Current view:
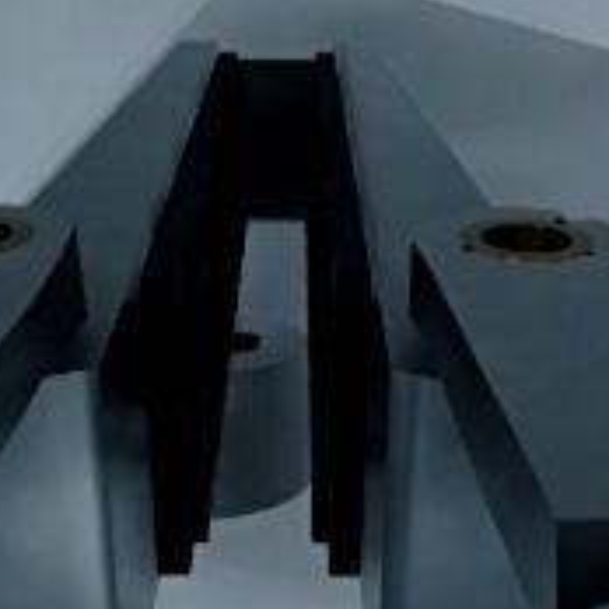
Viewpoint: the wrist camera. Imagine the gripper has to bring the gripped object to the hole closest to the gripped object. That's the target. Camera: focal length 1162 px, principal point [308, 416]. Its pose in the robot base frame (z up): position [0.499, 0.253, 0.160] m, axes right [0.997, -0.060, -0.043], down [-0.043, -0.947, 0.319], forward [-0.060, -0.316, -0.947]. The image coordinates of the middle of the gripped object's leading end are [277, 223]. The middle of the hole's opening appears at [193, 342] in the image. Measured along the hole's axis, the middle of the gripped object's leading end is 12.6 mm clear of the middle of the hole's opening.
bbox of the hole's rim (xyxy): [124, 332, 260, 352]
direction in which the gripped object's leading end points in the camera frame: [0.00, 0.99, 0.14]
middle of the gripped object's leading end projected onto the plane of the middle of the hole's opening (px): [279, 325]
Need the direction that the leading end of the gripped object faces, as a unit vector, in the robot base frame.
[-0.05, -0.98, 0.19]
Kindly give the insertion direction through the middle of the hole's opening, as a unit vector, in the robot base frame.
[-0.06, -1.00, 0.00]
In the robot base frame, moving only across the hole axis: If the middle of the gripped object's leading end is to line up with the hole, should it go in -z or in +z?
+z
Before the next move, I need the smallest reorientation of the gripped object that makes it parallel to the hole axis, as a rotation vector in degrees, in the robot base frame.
[11, -1, 0]
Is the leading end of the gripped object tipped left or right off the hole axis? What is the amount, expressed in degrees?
1 degree left
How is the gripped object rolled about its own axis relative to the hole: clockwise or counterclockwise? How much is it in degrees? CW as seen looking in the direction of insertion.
2 degrees counterclockwise
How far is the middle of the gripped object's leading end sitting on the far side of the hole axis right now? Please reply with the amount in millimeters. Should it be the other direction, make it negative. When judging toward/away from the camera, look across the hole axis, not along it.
7
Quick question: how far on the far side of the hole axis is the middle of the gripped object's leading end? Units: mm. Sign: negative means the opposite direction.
7
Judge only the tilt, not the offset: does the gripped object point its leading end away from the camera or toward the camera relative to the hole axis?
toward
